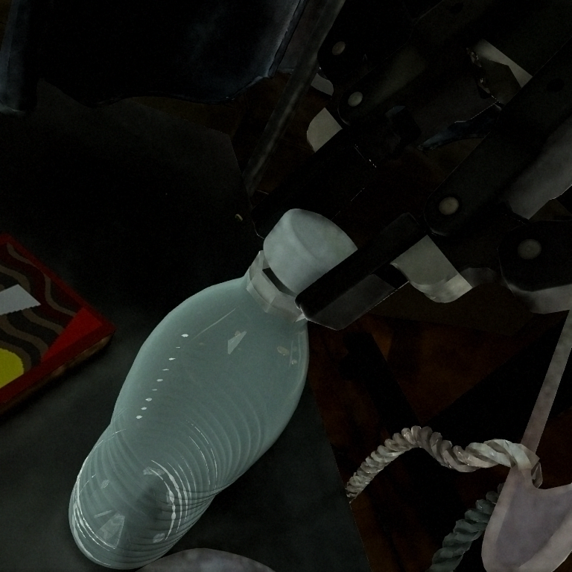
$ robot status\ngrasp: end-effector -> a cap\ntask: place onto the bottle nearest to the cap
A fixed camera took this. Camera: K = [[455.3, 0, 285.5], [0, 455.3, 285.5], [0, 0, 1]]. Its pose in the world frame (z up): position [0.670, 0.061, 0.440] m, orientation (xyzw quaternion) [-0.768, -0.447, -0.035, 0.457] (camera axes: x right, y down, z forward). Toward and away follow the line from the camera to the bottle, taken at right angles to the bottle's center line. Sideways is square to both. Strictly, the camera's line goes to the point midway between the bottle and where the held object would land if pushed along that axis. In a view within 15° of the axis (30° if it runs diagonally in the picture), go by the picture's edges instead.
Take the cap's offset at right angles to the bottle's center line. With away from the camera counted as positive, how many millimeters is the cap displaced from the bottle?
0.9 mm
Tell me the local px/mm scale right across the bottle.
3.3
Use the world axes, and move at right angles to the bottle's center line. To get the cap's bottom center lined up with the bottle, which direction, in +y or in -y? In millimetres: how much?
-y, 1.6 mm
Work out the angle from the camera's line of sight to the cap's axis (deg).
61 degrees
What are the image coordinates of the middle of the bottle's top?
(292, 274)
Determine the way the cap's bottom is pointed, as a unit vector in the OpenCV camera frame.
[-0.56, 0.63, 0.54]
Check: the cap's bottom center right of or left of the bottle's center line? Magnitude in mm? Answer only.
right, 1.8 mm
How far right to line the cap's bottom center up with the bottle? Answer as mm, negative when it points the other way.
-1.8
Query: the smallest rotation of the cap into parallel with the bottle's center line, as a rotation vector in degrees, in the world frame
[5, -4, 0]
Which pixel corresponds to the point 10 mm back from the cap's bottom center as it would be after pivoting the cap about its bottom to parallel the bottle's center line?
(320, 244)
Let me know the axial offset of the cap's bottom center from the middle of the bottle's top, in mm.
3.4 mm
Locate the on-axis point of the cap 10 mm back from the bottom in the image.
(323, 245)
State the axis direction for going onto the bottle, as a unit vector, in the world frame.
[0.00, 0.00, -1.00]
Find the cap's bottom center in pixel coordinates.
(303, 268)
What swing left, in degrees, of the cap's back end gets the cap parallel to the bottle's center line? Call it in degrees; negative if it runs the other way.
+5
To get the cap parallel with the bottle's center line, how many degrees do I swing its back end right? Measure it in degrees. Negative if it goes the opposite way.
-5
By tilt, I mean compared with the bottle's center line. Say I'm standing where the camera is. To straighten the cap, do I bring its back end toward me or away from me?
Toward
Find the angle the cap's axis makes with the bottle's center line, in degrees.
6 degrees
